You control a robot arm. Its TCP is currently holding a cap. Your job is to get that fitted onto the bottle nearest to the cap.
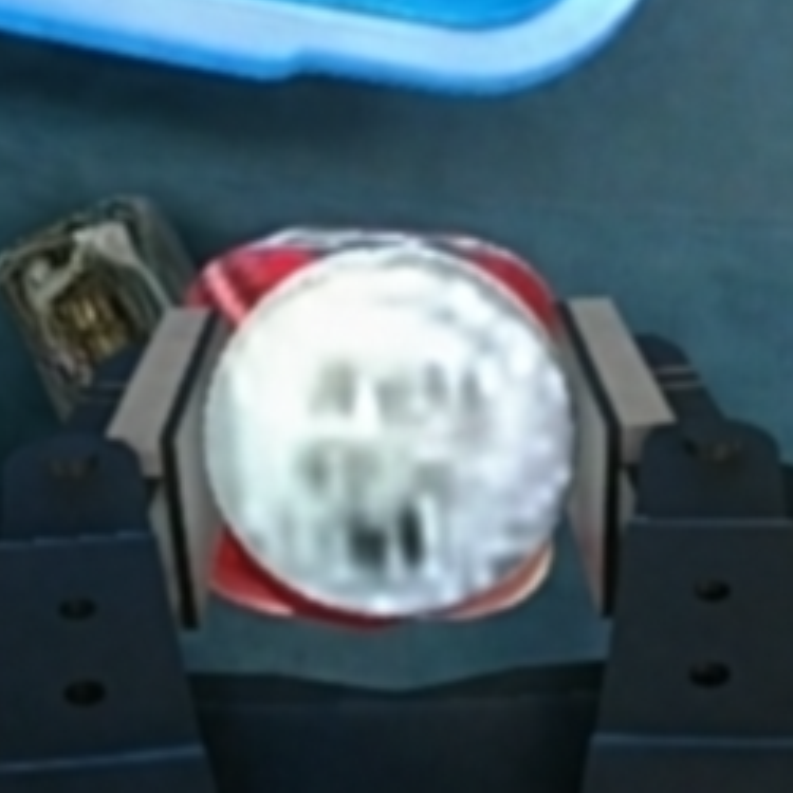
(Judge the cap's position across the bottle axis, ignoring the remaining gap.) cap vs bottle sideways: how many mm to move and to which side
4 mm, left

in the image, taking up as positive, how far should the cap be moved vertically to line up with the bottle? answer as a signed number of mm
-12 mm
